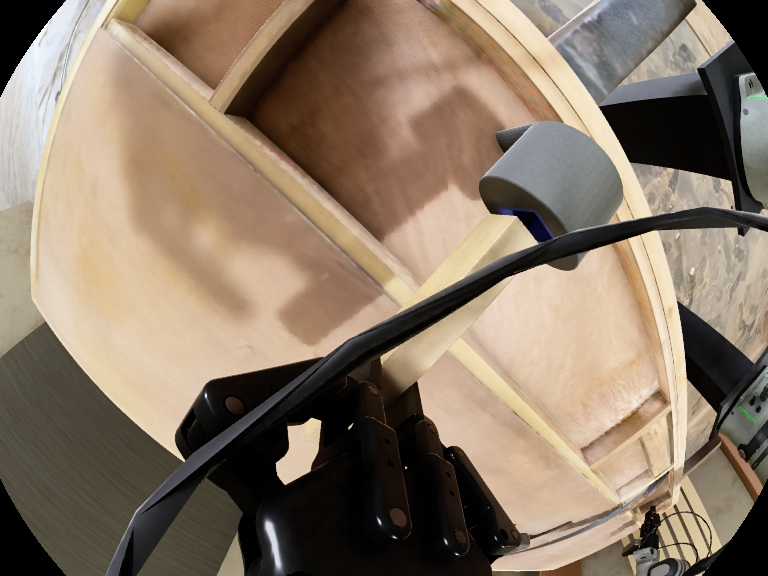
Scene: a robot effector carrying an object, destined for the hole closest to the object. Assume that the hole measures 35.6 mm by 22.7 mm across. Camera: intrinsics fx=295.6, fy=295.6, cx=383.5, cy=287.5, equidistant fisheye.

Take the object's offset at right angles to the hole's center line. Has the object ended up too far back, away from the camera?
Yes
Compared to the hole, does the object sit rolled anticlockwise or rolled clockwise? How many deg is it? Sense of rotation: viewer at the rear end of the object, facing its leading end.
Anticlockwise, 2.1 deg
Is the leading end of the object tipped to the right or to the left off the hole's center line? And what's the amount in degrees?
Left, 1.1 deg
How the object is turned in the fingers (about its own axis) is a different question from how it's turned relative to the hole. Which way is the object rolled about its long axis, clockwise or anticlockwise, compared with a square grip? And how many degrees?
Clockwise, 2.0 deg
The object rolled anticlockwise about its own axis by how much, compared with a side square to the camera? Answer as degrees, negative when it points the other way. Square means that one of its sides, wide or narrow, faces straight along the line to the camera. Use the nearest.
-25.4
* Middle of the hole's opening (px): (526, 226)
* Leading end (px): (512, 228)
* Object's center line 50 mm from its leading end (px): (451, 297)
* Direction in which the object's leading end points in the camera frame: [0.67, -0.74, -0.12]
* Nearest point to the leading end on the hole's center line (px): (520, 233)
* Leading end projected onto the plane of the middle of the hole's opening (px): (518, 220)
